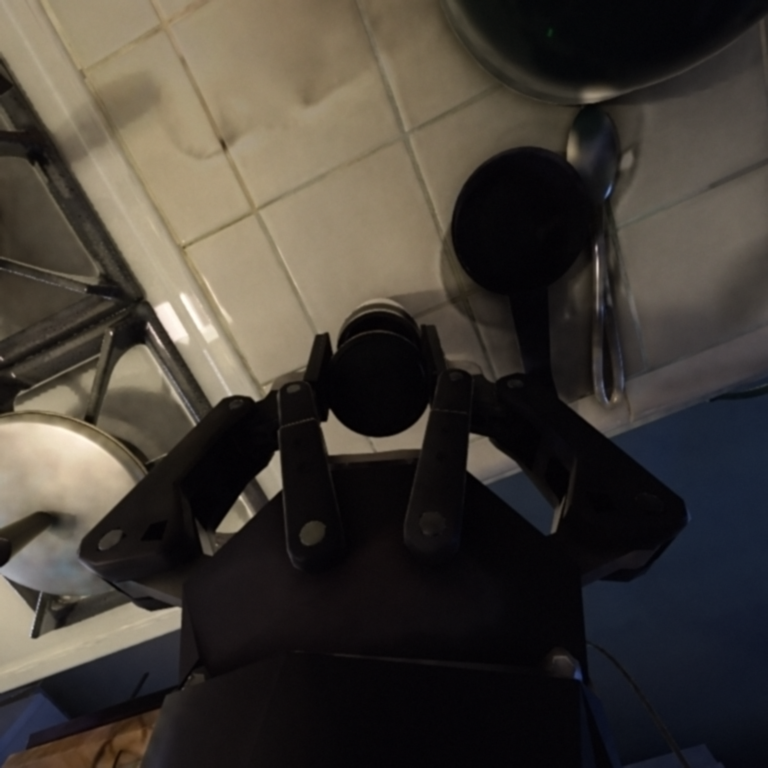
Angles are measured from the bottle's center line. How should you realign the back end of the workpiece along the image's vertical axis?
Tilt it down
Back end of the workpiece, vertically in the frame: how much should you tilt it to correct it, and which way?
4°, down
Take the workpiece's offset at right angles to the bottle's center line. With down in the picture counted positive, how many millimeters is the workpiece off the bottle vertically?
10 mm
